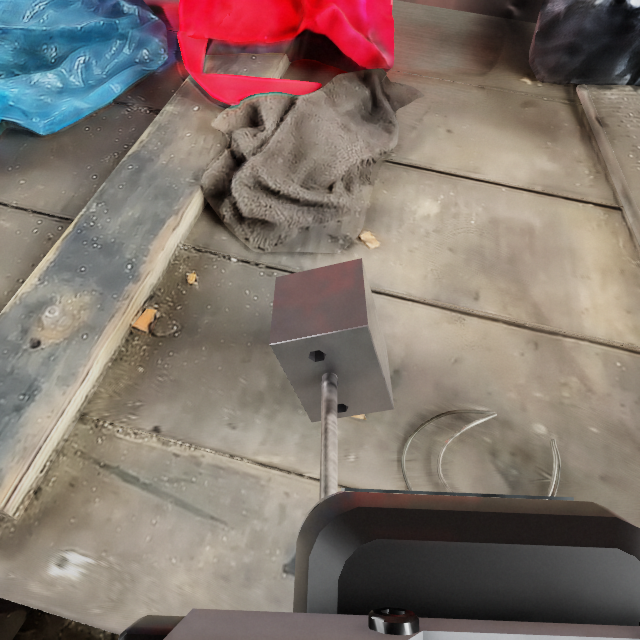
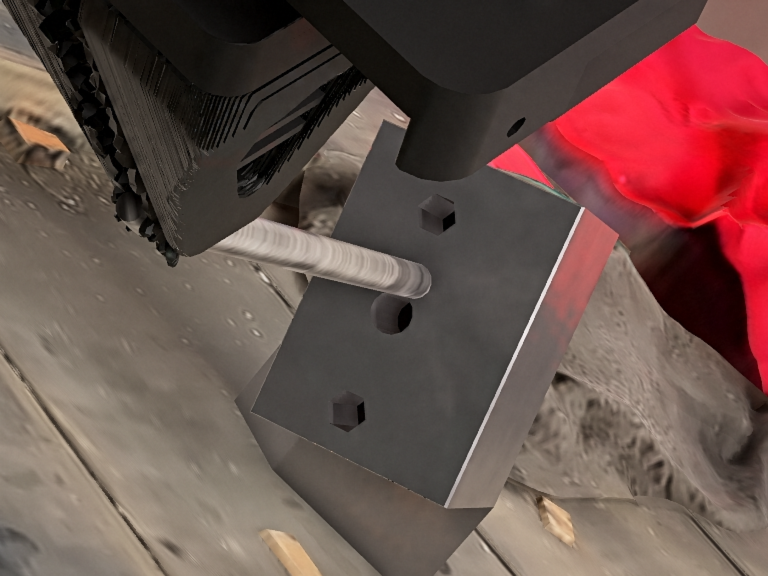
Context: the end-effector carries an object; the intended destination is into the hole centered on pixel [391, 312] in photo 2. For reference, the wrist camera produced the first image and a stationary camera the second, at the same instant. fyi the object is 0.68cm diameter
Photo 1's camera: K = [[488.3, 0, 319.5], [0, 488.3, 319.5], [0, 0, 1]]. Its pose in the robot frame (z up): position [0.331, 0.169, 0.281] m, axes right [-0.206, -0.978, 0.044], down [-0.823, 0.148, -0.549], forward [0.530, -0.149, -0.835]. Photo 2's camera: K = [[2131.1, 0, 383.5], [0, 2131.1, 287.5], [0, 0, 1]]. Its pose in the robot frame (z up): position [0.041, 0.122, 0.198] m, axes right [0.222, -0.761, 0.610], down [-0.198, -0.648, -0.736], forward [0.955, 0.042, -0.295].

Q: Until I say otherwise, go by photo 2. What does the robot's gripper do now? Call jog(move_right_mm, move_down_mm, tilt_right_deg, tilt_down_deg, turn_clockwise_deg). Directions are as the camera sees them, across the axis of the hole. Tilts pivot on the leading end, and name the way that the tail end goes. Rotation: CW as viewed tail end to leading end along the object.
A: jog(-5.0, 5.7, 3, -1, 0)
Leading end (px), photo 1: (329,377)
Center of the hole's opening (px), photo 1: (329,383)
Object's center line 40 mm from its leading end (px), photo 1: (328,460)
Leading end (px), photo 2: (414,280)
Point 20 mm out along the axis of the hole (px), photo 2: (363,303)
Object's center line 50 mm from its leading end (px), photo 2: (328,258)
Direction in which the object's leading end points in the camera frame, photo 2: [0.30, 0.07, 0.95]
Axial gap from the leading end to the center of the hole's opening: 2.1 mm
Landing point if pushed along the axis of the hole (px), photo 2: (416,281)
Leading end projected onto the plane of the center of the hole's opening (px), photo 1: (329,373)
